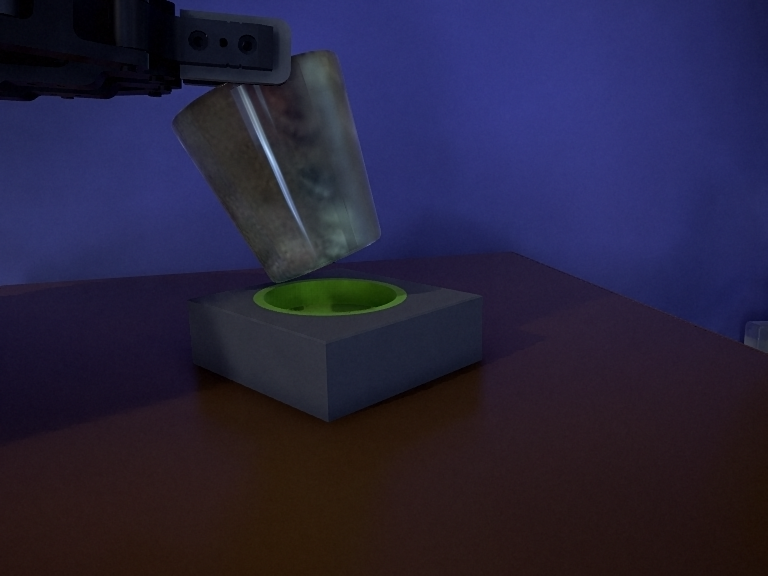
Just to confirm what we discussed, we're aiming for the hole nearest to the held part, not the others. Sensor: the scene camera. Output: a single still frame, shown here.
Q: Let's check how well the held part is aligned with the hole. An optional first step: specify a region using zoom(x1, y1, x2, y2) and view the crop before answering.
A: zoom(100, 10, 500, 410)
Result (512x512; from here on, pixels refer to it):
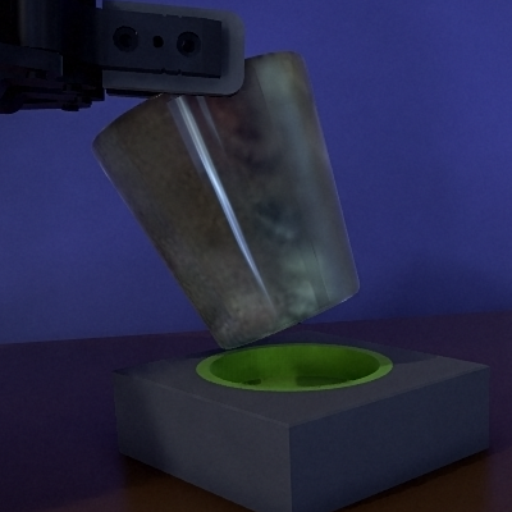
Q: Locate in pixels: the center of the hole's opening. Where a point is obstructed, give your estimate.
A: (294, 364)
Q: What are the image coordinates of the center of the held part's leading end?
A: (291, 320)
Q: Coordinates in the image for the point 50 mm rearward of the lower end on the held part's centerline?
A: (229, 180)
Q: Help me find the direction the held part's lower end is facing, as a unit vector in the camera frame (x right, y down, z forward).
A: [0.40, 0.91, 0.13]
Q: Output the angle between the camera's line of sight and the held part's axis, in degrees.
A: 86 degrees
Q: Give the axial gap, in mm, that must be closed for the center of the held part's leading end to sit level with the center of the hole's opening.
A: 15.4 mm
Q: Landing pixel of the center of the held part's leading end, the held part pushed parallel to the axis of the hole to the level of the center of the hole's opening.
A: (293, 365)
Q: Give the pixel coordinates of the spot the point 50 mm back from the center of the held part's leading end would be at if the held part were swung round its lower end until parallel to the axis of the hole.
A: (286, 167)
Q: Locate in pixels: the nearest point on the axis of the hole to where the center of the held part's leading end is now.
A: (292, 320)
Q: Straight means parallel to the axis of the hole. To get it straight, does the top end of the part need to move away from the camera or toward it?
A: Toward
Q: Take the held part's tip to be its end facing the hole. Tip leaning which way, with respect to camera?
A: Toward the camera.
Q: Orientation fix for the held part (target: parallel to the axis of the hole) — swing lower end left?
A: yes
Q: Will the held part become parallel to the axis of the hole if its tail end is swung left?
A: no
